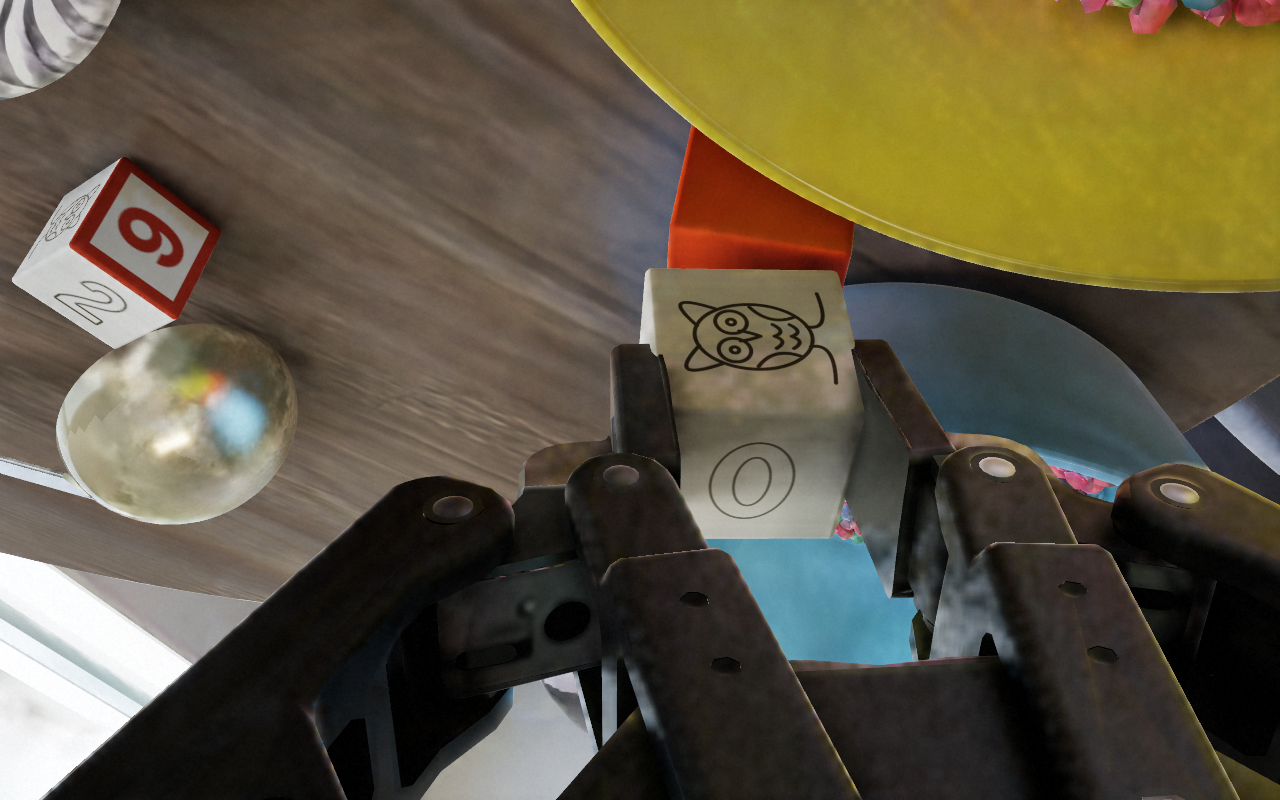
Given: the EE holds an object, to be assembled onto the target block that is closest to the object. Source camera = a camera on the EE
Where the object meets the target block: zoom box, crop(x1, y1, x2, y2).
crop(550, 120, 1030, 600)
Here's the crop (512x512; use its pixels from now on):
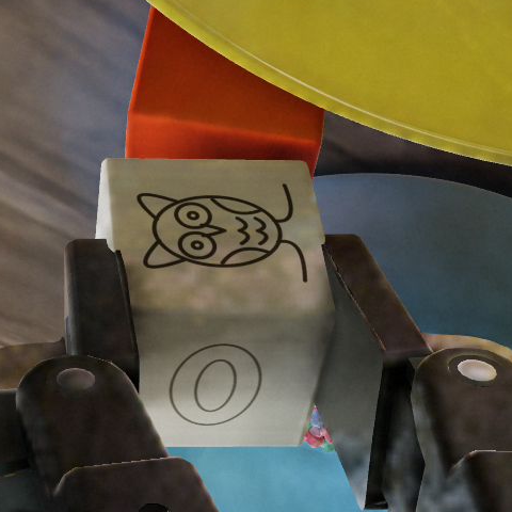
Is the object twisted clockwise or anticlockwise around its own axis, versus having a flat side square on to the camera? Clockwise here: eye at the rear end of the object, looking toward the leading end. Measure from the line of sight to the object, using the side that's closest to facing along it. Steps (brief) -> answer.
Across its leading end, its midline runs from (95, 229) to (290, 230)
Square to the camera, that would run from (96, 243) to (291, 216)
So it's rolled about 12° clockwise
Answer: clockwise
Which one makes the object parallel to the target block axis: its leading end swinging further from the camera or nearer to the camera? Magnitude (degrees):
nearer, 8°
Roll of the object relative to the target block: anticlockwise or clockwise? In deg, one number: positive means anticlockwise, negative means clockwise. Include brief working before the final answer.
Across its leading end, its midline runs from (95, 229) to (290, 230)
Matched to the target block, that would run from (95, 231) to (290, 229)
So it's rolled about 1° clockwise
Answer: -1
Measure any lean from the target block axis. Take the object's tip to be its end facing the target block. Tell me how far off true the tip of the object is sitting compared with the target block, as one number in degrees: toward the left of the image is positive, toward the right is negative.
12°
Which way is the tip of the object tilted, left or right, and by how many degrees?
Left, 12 degrees
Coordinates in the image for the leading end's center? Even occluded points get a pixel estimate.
(193, 230)
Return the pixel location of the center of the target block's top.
(213, 191)
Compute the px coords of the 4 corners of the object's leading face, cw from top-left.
(101, 154), (308, 157), (273, 296), (90, 295)
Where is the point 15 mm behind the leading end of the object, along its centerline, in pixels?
(203, 304)
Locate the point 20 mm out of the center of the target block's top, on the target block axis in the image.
(197, 296)
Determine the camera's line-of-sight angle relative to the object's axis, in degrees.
46°
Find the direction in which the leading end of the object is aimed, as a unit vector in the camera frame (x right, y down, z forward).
[-0.05, -0.75, 0.66]
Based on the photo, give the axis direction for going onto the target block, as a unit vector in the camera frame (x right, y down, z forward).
[0.17, -0.81, 0.56]
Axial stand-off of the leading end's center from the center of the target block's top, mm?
8.0 mm
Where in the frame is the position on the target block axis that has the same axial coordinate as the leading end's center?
(207, 232)
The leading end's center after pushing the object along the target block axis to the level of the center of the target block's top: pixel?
(200, 189)
